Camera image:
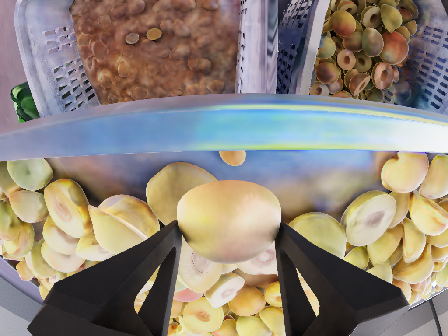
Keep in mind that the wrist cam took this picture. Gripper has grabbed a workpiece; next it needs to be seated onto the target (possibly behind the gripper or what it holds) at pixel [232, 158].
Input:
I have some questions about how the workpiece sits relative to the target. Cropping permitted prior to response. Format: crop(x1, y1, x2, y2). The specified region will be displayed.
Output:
crop(130, 130, 300, 300)
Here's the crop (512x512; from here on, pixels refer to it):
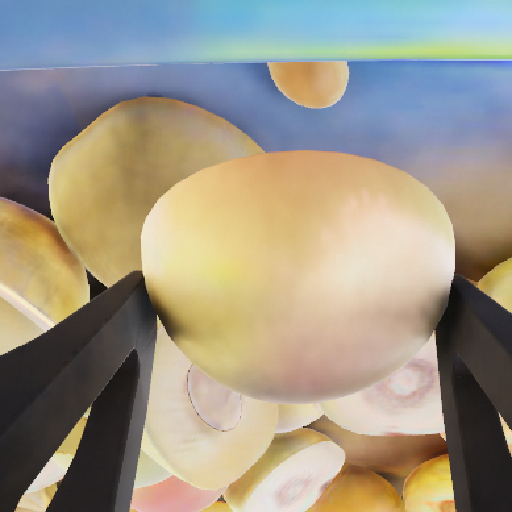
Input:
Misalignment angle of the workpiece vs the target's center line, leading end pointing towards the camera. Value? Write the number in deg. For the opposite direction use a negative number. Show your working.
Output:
Leading end at (299, 256)
20 mm back along its center line: (299, 358)
If it were straight, that would be at (299, 353)
The difference has a component of 5.2 px away from the camera
At about 3.1 px/mm, that's 5.2 / 3.1 = 1.7 mm
Its tail end leans asin(1.7 / 20) = 5° that way, so its leading end points towards the camera
Answer: 5
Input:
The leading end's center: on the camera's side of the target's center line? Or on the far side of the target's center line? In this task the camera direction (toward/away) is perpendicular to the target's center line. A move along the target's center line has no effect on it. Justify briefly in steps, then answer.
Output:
Leading end at (299, 256), target at (307, 85)
Gap along the axis ≈ 46.4 mm
Pushed straight on, it lands at (299, 99)
Its miss has a component of 13.5 px away from the camera
Scale that way ≈ 3.51 px/mm
Offset = 13.5 / 3.51 = 3.8 mm
Answer: far side
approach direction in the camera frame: [0.02, -0.62, 0.78]
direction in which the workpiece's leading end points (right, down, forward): [0.02, -0.68, 0.73]
